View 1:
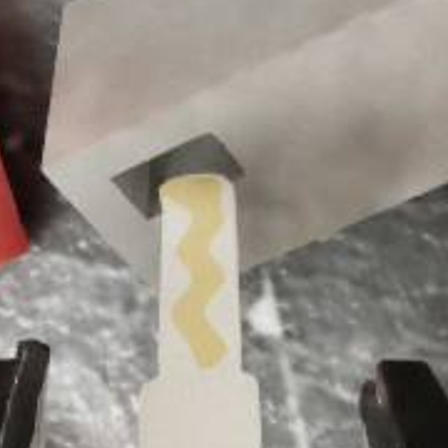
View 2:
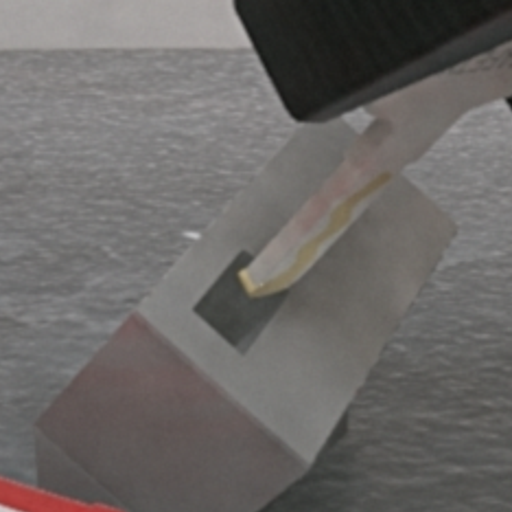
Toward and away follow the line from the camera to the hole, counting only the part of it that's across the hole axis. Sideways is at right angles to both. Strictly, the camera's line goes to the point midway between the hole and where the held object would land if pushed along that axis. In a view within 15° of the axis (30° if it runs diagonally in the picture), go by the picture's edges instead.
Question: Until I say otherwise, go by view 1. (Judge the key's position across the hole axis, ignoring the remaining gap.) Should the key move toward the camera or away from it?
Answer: away
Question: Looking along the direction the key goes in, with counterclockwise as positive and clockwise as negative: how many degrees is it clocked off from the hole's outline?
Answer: -27°
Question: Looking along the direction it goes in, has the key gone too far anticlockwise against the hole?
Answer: No
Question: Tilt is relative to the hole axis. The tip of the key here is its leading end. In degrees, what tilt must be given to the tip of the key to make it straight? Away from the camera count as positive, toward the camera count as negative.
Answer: -2°
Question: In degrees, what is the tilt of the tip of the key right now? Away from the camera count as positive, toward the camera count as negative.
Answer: +2°
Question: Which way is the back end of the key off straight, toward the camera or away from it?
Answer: Toward the camera, by 2°.
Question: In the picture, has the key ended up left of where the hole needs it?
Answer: No
